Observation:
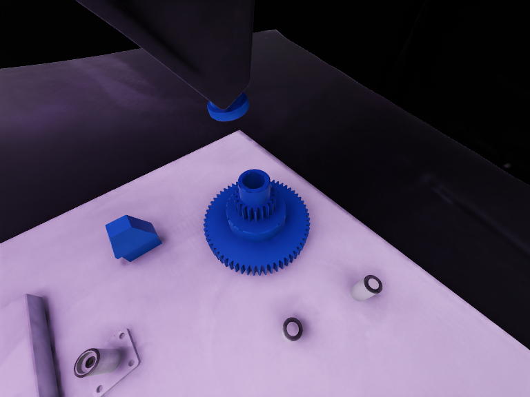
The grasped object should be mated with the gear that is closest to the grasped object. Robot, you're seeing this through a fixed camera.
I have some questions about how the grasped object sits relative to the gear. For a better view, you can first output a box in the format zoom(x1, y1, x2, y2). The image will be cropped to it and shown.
zoom(160, 90, 300, 230)
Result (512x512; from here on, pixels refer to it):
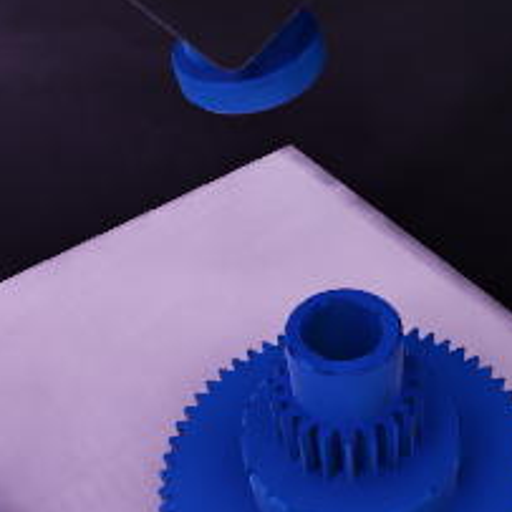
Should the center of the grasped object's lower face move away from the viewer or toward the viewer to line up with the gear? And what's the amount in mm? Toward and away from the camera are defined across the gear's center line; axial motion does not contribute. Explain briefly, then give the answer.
Lower end at (254, 71), gear at (343, 327)
Gap along the axis ≈ 31.1 mm
Pushed straight on, it lands at (288, 295)
Its miss has a component of 37.9 px away from the viewer
Scale that way ≈ 5.59 px/mm
Offset = 37.9 / 5.59 = 6.8 mm
So: 6.8 mm toward
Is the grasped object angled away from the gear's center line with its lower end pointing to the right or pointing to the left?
Right
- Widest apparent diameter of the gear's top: 120 px
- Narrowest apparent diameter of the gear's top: 88 px
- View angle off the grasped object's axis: 60 deg
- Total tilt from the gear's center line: 8 deg
